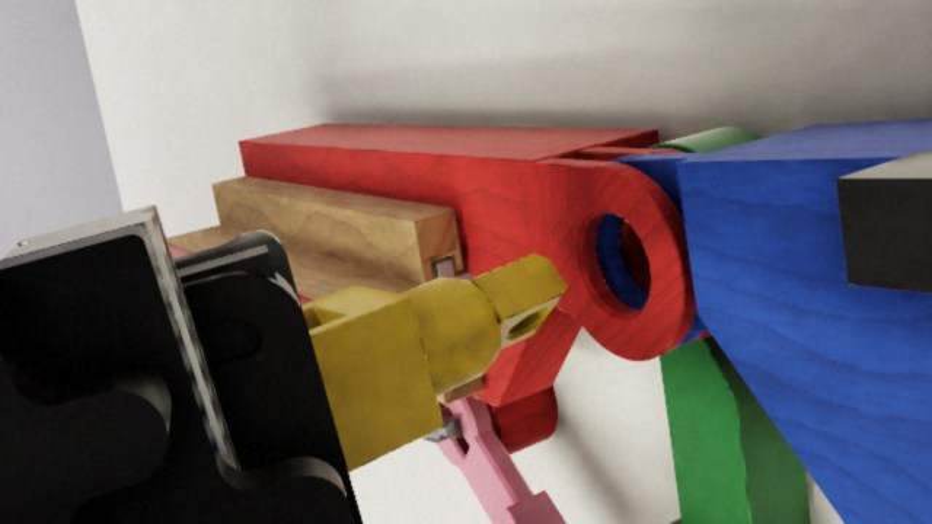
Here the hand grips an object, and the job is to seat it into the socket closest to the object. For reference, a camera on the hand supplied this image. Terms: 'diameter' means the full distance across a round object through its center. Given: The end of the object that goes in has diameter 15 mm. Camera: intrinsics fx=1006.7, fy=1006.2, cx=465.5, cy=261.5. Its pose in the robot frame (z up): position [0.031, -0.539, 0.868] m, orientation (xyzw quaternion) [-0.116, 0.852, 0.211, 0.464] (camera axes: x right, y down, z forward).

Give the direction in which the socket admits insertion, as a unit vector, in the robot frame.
[0.00, 0.00, -1.00]

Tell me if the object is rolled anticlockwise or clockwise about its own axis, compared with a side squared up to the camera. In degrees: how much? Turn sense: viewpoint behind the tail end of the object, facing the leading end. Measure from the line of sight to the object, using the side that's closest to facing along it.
Anticlockwise, 19 degrees

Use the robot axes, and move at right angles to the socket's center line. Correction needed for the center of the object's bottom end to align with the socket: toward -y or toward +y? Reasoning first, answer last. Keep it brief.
Move toward the bottom of the picture ≈ -0.5 mm, along [-0.58, 0.81, 0.00]
Move away from the viewer ≈ -7.2 mm, along [0.81, 0.58, 0.00]
y: -0.5 × 0.81 + -7.2 × 0.58 = -4.6 mm
Final answer: -y

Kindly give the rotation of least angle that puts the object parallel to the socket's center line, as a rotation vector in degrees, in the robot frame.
[3, 3, 0]

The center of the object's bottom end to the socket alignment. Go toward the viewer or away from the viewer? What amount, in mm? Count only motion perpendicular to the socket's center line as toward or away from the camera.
Toward, 7.2 mm

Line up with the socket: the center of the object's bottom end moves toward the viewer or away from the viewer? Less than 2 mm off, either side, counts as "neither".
Toward

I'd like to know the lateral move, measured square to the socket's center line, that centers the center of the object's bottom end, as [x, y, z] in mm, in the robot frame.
[-5.6, -4.6, 0.0]

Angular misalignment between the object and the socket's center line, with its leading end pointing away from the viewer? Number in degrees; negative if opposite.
1

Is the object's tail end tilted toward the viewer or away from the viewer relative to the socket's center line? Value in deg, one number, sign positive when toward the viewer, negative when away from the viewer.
1

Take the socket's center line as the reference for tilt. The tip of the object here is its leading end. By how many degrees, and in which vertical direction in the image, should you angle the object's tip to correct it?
4° down

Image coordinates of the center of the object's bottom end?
(547, 289)

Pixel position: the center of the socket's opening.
(611, 265)

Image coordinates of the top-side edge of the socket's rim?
(594, 213)

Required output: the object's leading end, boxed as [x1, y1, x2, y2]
[523, 252, 572, 324]

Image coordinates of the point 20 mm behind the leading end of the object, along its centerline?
(455, 328)

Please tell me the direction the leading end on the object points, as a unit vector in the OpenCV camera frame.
[0.81, -0.32, 0.49]

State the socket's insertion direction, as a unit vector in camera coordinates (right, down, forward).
[0.84, -0.25, 0.48]

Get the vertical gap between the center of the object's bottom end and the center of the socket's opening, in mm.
9.8 mm

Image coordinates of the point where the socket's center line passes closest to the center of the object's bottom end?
(567, 279)

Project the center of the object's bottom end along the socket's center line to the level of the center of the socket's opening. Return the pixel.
(590, 274)

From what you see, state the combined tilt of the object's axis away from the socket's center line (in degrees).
4 degrees

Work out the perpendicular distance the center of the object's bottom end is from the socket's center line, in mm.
7.2 mm
